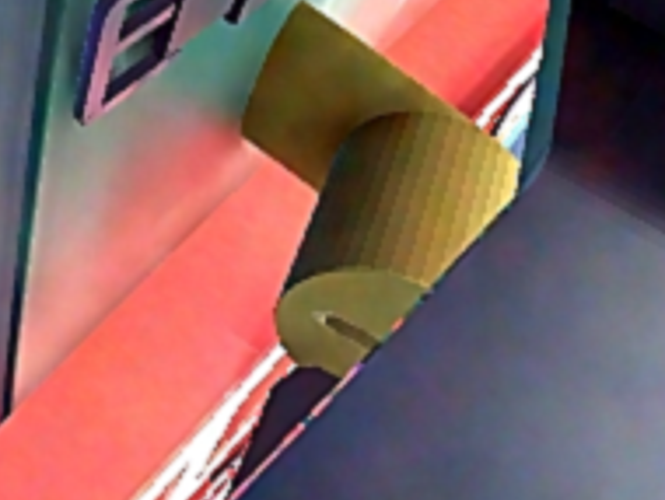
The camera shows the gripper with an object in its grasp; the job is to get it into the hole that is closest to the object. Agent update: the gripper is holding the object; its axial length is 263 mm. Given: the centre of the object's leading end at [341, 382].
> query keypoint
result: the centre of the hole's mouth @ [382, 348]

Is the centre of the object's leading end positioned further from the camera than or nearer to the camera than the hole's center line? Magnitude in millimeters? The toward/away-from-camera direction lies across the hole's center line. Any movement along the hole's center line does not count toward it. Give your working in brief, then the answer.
Leading end at [341, 382], hole at [382, 348]
Gap along the axis ≈ 7.9 mm
Pushed straight in, it lands at [355, 343]
Its miss has a component of 3.6 px further from the camera
Scale that way ≈ 3.68 px/mm
Offset = 3.6 / 3.68 = 1.0 mm
=> Further, 1.0 mm

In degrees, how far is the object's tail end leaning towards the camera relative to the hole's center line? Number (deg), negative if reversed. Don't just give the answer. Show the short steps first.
If it were straight, the object would be seen about 57° from end-on
It's seen about 56° from end-on
Its tail end leans 57 - 56 = 1° nearer to the camera, so its leading end points further from the camera
=> 1

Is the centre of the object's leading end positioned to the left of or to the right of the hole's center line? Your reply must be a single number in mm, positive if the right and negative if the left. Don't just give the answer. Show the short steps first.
Leading end at [341, 382], hole at [382, 348]
Gap along the axis ≈ 7.9 mm
Pushed straight in, it lands at [355, 343]
Its miss has a component of 28.0 px to the left
Scale that way ≈ 6.3 px/mm
Offset = 28.0 / 6.3 = 4.4 mm
=> -4.4

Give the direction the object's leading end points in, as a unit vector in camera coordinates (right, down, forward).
[0.33, -0.79, 0.52]
